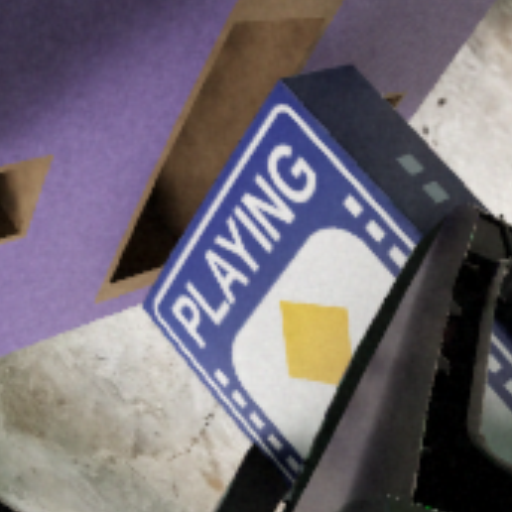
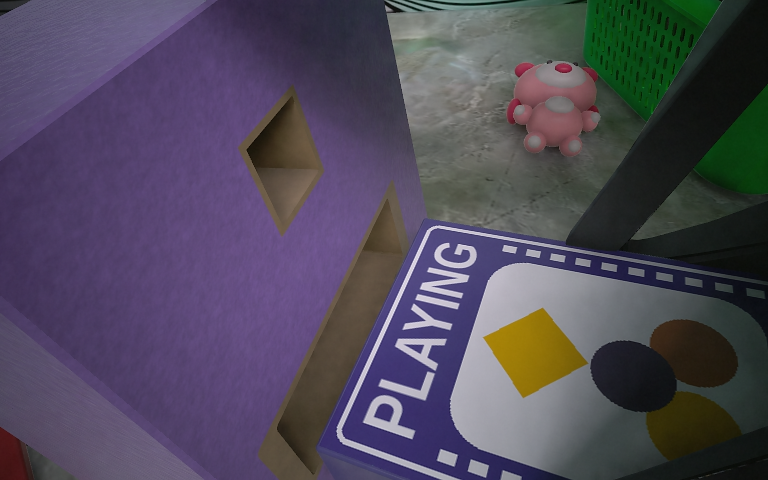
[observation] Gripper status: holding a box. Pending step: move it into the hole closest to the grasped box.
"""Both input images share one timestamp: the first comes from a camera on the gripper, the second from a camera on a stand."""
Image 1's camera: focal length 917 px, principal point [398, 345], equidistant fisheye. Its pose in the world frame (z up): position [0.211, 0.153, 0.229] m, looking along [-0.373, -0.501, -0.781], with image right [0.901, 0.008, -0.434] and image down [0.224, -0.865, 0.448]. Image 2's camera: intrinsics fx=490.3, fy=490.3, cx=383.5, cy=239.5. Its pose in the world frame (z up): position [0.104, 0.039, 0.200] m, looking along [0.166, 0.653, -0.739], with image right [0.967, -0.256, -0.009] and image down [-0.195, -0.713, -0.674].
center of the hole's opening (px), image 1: [208, 157]
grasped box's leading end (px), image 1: [236, 190]
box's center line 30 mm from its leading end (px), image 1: [342, 314]
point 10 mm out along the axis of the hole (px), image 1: [240, 195]
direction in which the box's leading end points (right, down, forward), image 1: [-0.65, -0.75, 0.11]
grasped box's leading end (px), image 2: [384, 337]
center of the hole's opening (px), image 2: [354, 321]
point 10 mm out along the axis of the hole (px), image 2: [395, 327]
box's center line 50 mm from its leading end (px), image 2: [626, 401]
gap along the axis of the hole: 7.6 mm
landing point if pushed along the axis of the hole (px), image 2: [354, 332]
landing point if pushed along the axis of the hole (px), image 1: [212, 162]
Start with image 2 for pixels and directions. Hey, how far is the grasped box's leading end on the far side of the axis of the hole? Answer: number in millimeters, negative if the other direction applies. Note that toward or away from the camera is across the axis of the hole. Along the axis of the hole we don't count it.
0.7
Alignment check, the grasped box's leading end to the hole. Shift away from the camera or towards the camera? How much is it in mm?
towards, 0.7 mm
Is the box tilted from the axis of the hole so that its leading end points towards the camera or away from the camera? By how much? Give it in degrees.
towards, 2 degrees
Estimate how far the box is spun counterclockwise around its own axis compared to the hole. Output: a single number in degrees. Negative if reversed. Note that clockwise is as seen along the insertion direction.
0
